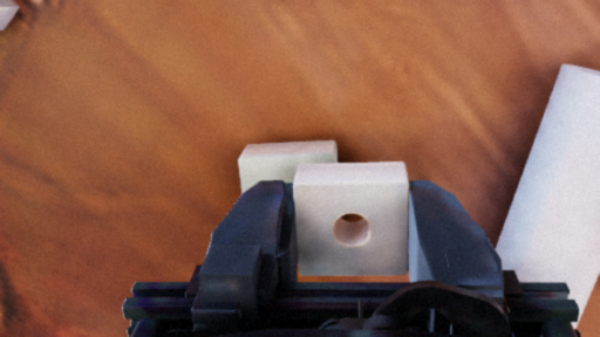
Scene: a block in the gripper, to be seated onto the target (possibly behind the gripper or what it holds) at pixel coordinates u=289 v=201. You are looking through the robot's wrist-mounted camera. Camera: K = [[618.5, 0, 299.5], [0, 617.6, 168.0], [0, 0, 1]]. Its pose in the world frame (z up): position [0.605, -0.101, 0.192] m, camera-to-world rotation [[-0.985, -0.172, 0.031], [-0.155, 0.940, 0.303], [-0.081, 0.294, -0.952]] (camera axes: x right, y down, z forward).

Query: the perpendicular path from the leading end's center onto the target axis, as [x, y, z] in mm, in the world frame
[18.8, 2.8, 0.0]
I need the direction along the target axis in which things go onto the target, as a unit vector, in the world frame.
[0.00, 0.00, -1.00]
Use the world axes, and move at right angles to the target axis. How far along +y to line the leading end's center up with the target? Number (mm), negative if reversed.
2.8
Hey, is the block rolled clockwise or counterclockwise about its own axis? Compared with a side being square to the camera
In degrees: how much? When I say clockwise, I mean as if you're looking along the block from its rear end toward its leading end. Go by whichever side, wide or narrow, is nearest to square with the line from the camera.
counterclockwise, 2°
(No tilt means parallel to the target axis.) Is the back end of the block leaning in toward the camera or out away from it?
away
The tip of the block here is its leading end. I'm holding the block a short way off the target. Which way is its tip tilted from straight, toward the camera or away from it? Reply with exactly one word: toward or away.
toward
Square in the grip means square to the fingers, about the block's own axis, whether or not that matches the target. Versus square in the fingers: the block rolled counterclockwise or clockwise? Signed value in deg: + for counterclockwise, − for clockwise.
0
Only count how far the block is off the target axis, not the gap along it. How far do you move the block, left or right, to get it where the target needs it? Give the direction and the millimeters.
18.9 mm left
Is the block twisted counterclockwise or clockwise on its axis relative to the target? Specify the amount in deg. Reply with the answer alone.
clockwise, 1°
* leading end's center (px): (352, 207)
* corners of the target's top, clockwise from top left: (236, 156), (335, 151), (340, 245), (246, 248)
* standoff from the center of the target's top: 3.4 mm
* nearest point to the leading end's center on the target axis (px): (288, 205)
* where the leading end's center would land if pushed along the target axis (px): (352, 203)
